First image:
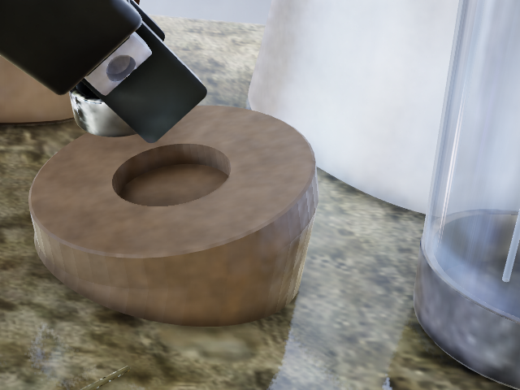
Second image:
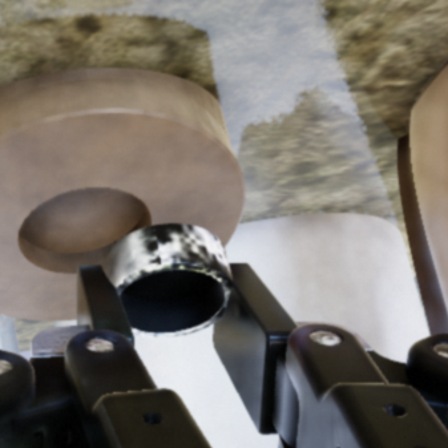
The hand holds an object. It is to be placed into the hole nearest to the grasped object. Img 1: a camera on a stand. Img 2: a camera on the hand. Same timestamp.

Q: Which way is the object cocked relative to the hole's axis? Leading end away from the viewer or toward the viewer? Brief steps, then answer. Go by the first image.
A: If it were straight, the object would be seen about 63° from end-on
It's seen about 57° from end-on
Its tail end leans 63 - 57 = 6° toward the viewer, so its leading end points away from the viewer
=> Away

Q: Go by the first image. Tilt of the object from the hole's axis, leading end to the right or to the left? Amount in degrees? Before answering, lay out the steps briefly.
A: Leading end at (124, 108)
10 mm back along its center line: (118, 78)
If it were straight, that would be at (118, 76)
The difference has a component of 0.0 px to the right
At about 3.65 px/mm, that's 0.0 / 3.65 = 0.0 mm
Its tail end leans asin(0.0 / 10) = 0° that way
=> 0 degrees

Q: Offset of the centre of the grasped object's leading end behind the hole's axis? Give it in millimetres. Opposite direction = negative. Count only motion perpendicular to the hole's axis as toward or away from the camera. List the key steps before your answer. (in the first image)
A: The first image: leading end at (124, 108), hole at (171, 173)
The second image: leading end at (163, 262), hole at (84, 233)
Let g be the gap along the axis, d the offset away from the first image's camera, and s the offset to the right in the first image
s ≈ -9.6 mm
In the first image it looks 20.1 mm out along the axis: 0.86 g + 0.5 d + 0.01 s = 20.1
In the second image it looks 15.9 mm across the axis (right is positive): 0.91 d - 0.41 s = 15.9
Solving: g = 15.8 mm, d = 13.1 mm
=> +13.1
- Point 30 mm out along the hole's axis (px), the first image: (154, 77)
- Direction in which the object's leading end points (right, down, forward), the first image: [0.10, 0.79, 0.60]
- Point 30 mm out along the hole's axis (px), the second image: (107, 338)
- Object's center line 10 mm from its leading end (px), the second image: (169, 298)
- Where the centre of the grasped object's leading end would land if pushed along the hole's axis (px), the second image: (147, 211)
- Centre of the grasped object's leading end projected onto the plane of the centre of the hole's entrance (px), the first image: (133, 157)

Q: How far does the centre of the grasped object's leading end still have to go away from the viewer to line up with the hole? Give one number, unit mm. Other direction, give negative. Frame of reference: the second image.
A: +2.5
